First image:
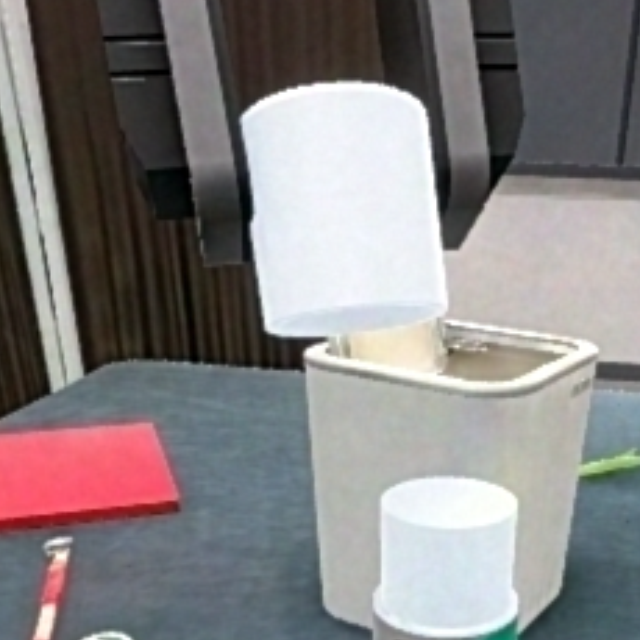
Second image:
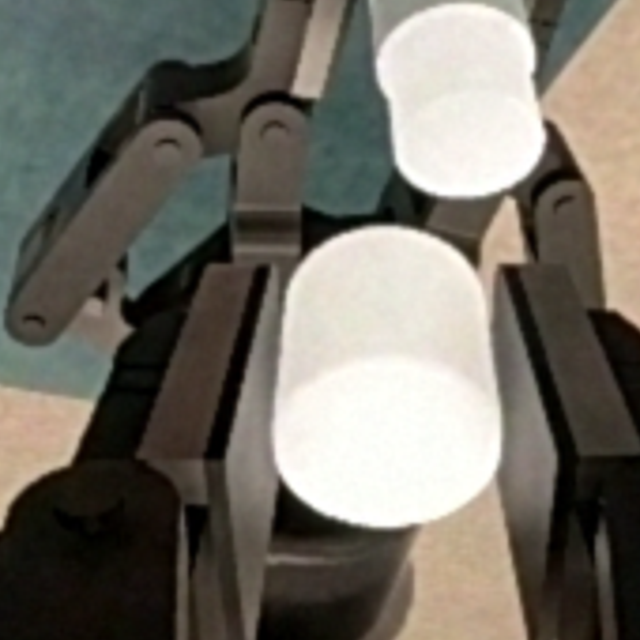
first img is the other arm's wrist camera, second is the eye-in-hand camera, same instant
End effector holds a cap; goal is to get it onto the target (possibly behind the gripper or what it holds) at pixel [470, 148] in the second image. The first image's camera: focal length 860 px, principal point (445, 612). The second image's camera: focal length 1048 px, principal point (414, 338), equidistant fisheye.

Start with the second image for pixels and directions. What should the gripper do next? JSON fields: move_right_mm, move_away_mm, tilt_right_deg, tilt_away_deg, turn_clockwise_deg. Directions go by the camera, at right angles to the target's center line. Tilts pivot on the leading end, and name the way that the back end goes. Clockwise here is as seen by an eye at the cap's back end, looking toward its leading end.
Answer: {"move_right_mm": 13.1, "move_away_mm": 1.6, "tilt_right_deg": 1, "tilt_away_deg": 20, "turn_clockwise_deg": 0}
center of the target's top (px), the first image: (449, 499)
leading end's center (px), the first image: (357, 321)
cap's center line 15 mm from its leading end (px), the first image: (341, 197)
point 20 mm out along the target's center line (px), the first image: (453, 362)
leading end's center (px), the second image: (385, 311)
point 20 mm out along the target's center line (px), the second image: (489, 267)
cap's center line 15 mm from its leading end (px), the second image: (386, 393)
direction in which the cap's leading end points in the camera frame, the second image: [-0.03, -0.60, 0.80]
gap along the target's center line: 25.7 mm
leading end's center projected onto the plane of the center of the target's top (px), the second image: (371, 152)
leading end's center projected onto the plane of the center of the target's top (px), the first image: (361, 506)
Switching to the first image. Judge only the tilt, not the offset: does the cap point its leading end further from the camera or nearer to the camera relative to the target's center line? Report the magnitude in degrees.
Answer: 19° nearer
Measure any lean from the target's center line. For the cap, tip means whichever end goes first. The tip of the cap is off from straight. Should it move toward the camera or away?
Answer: away
